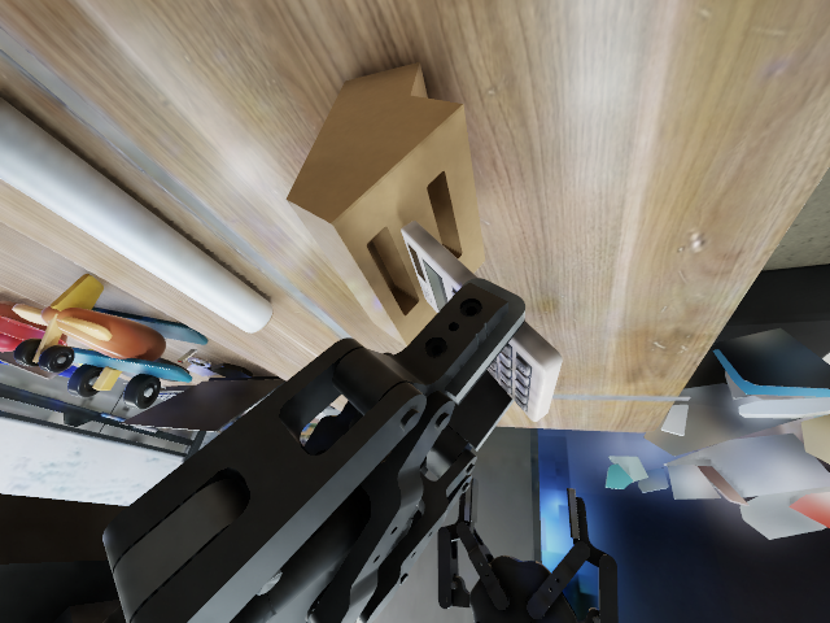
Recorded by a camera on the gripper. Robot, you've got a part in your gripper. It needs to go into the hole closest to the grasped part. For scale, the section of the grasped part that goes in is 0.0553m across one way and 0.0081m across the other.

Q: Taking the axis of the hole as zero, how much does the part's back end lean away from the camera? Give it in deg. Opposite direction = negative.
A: -7
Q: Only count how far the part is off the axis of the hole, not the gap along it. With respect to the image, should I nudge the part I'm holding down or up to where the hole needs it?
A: down
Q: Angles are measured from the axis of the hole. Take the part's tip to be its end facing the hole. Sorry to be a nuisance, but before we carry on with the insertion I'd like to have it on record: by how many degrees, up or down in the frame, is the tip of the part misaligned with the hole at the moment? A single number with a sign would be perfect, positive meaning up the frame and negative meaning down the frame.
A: +15°
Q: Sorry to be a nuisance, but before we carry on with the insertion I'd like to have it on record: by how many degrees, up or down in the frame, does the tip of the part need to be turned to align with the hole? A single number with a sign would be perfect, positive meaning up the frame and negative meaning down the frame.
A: -15°
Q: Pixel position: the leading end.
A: [420, 263]
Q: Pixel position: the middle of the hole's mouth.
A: [396, 277]
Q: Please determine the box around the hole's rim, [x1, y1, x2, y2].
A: [365, 224, 420, 317]
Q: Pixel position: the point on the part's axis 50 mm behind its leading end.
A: [482, 330]
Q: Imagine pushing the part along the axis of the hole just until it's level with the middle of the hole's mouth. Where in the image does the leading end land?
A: [408, 257]
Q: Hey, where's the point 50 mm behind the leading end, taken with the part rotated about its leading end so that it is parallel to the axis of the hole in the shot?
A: [505, 308]
